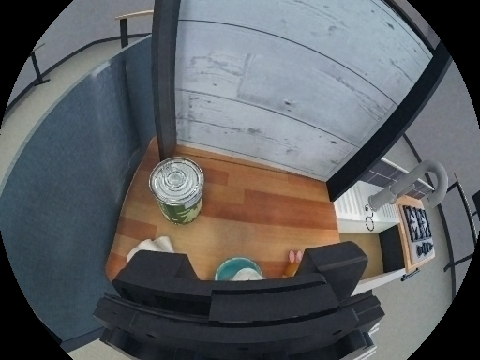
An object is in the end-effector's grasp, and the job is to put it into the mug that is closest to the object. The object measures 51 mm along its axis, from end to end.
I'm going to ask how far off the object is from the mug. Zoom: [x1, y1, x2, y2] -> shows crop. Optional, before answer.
[190, 220, 290, 320]
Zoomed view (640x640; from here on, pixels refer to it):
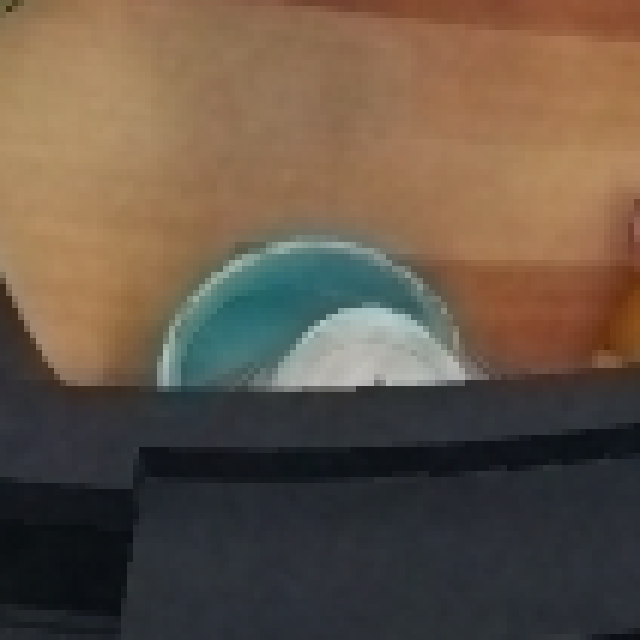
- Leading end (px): x=367, y=383
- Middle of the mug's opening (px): x=318, y=388
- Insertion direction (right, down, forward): [-0.22, 0.52, 0.82]
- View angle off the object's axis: 6.8 deg
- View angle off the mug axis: 12.9 deg
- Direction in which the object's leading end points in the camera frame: [0.04, 0.46, 0.89]
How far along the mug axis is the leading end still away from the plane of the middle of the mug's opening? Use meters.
Unclear when looking along the axis: probably 0.000 to 0.010 m. A side view would settle it.
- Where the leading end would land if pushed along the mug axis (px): x=359, y=382
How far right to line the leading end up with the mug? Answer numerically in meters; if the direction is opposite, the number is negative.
-0.008
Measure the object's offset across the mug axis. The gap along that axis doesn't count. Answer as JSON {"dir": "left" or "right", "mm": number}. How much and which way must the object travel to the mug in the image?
{"dir": "left", "mm": 8}
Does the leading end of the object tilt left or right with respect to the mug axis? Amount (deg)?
Hard to tell from this view: probably between 6.0 deg right and 46.0 deg right. A closer look or another angle would help.
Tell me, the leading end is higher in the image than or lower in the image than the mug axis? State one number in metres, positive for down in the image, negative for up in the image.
-0.001
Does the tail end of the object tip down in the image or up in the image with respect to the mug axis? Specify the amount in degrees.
Hard to tell from this view: somewhere between 0.0 deg and 40.0 deg down. I'd look again from closer, or from another side.
